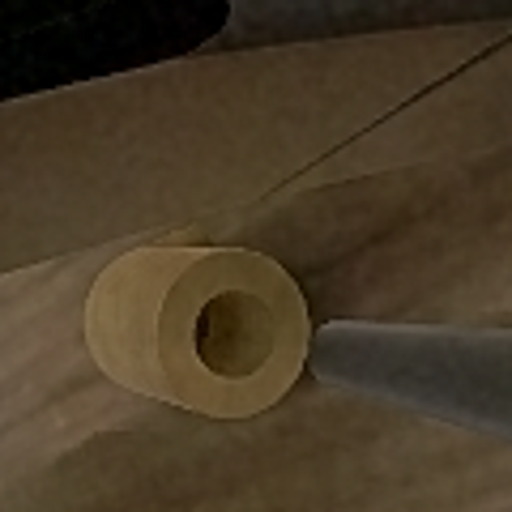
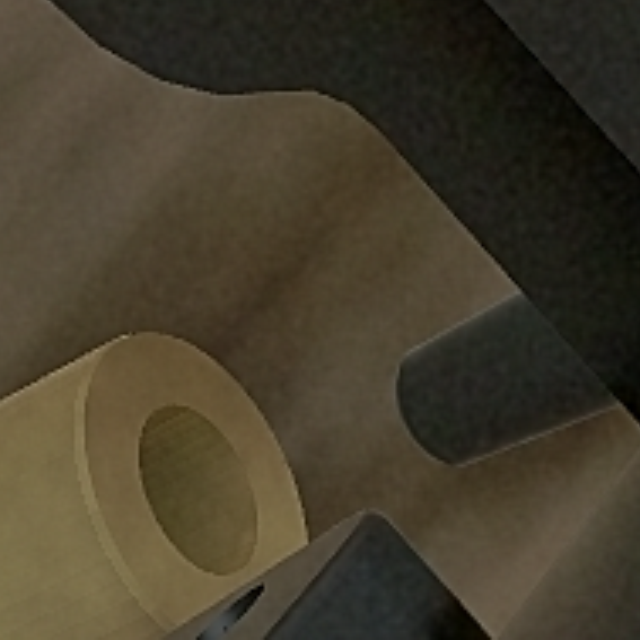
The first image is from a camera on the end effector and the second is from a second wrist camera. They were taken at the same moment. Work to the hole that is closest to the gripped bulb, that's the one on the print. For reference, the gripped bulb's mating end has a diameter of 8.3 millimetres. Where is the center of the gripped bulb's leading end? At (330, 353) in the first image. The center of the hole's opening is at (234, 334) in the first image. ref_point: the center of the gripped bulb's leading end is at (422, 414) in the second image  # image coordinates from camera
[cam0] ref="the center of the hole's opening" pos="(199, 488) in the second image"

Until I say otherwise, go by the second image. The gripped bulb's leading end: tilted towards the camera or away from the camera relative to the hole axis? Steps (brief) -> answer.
Leading end at (422, 414)
10 mm back along its center line: (577, 341)
If it were straight, that would be at (570, 342)
The difference has a component of 6.6 px away from the camera
At about 8.94 px/mm, that's 6.6 / 8.94 = 0.7 mm
Its rear end leans asin(0.7 / 10) = 4° that way, so its leading end points towards the camera
So: towards
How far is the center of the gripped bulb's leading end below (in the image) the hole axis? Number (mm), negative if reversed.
1.7
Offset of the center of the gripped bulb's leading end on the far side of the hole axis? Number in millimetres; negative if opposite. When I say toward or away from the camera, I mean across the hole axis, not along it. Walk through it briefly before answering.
The second image: leading end at (422, 414), hole at (199, 488)
The first image: leading end at (330, 353), hole at (234, 334)
Let g be the gap along the axis, d the offset away from the second image's camera, and s the offset downward in the second image
s ≈ 1.7 mm
In the second image it looks 12.5 mm out along the axis: 0.82 g + 0.58 d = 12.5
In the first image it looks 9.8 mm out along the axis: 0.41 g + 0.88 d + 0.25 s = 9.8
Solving: g = 11.5 mm, d = 5.3 mm
So: 5.3
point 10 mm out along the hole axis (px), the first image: (275, 341)
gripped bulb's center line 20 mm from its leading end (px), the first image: (454, 372)
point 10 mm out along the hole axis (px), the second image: (338, 419)
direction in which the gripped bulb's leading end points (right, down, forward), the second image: [-0.76, 0.49, 0.43]
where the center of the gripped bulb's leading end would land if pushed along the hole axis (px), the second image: (261, 493)
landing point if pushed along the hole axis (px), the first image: (279, 344)
